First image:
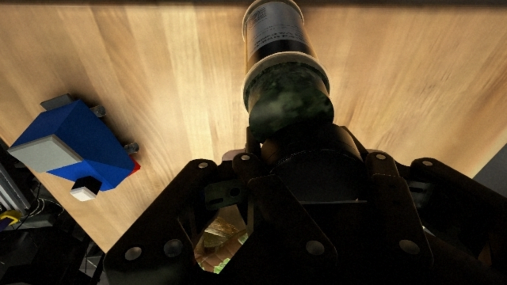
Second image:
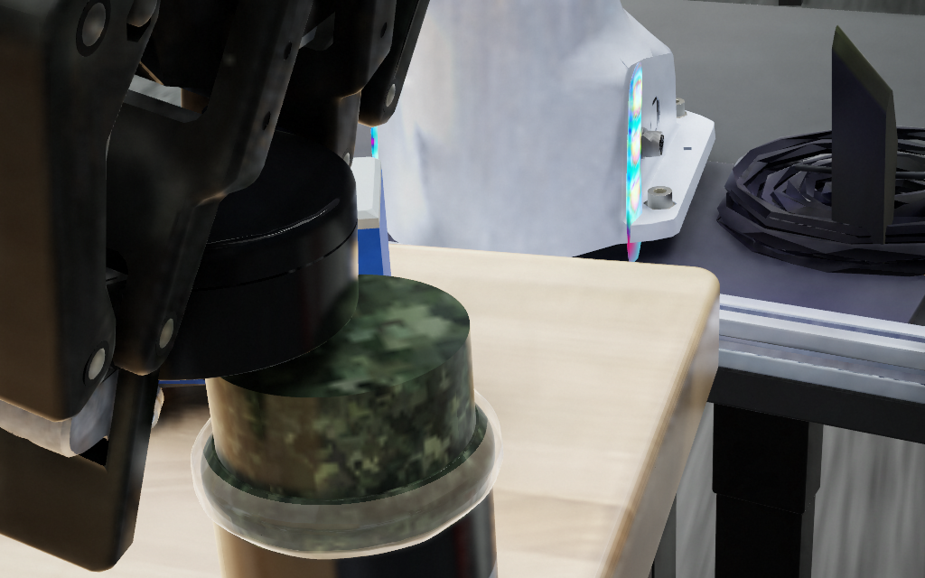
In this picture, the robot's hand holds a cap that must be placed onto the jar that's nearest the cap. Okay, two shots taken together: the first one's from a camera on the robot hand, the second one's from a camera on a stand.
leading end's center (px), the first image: (305,159)
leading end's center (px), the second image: (192,299)
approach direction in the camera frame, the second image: [0.06, 0.90, 0.43]
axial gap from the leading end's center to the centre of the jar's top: 8 mm
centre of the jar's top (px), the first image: (291,121)
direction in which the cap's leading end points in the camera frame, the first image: [-0.01, -0.64, 0.77]

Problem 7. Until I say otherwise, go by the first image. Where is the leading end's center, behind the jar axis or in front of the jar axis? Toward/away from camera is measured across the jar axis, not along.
behind
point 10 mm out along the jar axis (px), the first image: (293,135)

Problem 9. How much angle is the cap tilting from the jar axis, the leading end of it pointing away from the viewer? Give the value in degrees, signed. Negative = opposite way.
4
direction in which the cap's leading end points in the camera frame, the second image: [-0.02, 0.90, 0.44]
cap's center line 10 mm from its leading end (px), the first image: (309,173)
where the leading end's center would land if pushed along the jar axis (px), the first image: (303,148)
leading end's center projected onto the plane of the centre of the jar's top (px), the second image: (199,346)
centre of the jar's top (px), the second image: (335,331)
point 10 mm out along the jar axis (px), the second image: (329,271)
